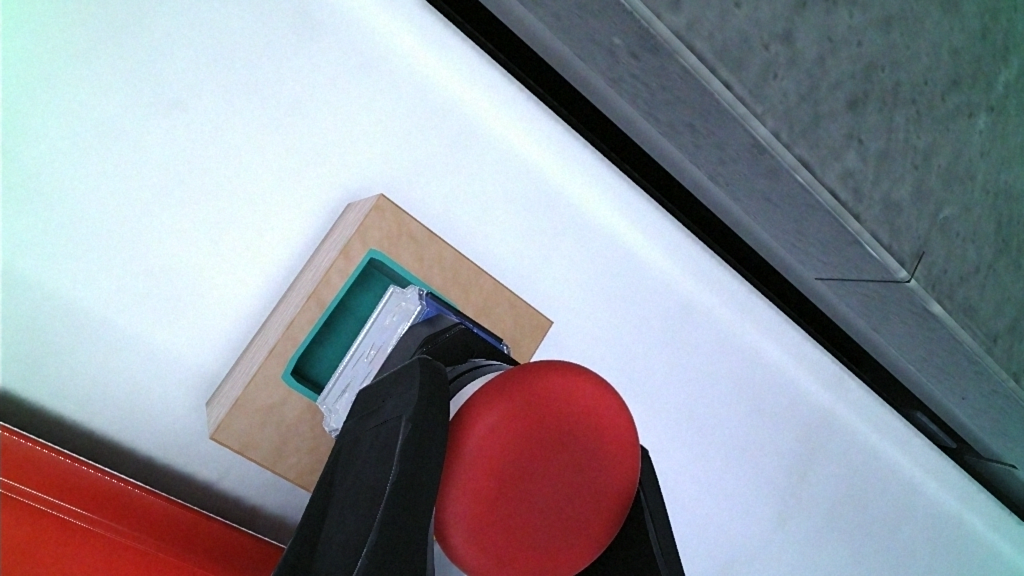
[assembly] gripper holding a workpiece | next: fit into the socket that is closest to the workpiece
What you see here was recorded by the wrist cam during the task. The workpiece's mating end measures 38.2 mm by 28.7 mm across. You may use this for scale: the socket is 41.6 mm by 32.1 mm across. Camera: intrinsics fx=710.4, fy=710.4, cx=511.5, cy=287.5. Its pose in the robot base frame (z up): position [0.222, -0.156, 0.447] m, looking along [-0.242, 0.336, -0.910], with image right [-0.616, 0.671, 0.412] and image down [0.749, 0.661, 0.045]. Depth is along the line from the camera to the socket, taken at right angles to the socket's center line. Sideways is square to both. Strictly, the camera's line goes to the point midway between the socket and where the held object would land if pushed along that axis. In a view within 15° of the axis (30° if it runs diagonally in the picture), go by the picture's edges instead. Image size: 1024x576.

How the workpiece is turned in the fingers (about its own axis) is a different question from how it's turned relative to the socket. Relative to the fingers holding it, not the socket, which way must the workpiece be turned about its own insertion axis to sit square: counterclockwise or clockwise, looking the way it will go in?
Counterclockwise

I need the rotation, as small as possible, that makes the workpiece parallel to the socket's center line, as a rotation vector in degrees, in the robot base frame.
[6, -2, 0]

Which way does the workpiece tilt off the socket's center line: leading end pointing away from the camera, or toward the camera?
toward

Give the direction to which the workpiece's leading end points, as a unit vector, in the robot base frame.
[-0.04, -0.11, -0.99]

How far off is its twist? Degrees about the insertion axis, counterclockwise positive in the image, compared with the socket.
+3

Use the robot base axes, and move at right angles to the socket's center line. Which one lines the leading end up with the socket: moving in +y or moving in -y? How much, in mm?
-y, 0.2 mm

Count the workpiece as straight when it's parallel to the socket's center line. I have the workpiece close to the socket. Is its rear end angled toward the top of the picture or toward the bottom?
Bottom

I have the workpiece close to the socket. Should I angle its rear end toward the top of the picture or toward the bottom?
Top

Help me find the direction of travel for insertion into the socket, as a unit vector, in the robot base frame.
[0.00, 0.00, -1.00]

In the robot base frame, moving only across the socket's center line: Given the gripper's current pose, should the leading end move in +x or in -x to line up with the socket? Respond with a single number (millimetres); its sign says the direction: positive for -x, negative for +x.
3.0

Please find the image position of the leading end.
(400, 369)

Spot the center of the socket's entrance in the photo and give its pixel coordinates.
(375, 343)

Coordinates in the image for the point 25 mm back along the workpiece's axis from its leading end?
(437, 398)

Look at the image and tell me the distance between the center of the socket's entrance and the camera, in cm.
21.1 cm

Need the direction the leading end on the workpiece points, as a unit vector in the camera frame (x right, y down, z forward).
[-0.46, -0.15, 0.88]

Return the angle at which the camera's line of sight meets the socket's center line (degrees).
15°

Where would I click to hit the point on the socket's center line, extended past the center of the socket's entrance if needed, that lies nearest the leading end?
(407, 359)

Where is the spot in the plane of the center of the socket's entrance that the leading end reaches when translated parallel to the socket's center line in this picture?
(369, 352)
